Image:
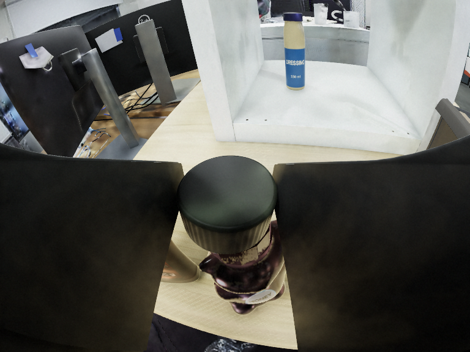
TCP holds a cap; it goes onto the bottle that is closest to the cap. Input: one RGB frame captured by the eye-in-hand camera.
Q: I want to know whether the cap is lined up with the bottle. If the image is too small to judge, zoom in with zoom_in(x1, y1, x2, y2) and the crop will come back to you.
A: zoom_in(140, 160, 290, 310)
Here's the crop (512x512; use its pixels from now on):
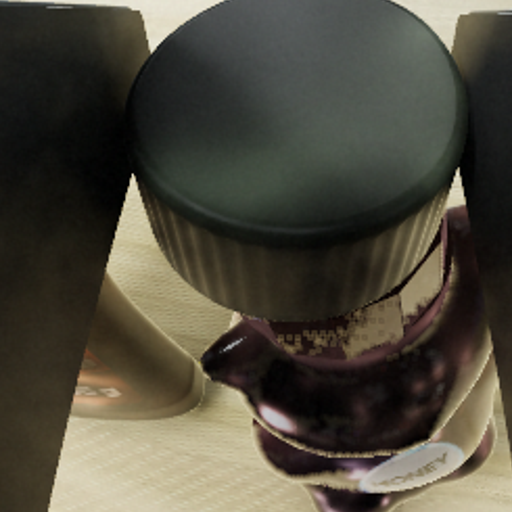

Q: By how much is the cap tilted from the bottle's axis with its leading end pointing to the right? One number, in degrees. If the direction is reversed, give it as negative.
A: -8

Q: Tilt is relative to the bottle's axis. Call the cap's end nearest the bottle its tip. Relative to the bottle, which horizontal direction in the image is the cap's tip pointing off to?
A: Left

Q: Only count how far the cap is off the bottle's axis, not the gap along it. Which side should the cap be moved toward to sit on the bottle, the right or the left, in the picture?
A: right

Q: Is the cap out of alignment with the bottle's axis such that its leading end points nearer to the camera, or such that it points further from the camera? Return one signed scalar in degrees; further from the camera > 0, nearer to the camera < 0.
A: 5

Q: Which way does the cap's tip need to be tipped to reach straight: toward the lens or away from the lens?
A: Toward the lens, by 5°.

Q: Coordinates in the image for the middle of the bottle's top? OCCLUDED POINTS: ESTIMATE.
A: (319, 203)

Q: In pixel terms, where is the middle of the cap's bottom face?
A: (296, 183)

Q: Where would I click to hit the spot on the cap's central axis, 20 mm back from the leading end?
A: (293, 86)

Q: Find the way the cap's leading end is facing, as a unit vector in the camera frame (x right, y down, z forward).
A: [-0.01, 0.66, 0.75]

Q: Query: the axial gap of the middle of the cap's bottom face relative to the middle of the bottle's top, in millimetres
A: 5 mm

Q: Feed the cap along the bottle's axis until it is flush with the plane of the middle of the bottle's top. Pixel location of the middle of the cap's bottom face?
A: (303, 205)

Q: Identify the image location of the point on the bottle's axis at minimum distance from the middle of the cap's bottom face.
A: (313, 182)

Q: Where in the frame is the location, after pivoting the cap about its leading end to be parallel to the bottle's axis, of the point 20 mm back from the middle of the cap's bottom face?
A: (263, 81)

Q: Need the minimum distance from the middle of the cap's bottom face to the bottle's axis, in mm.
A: 2 mm
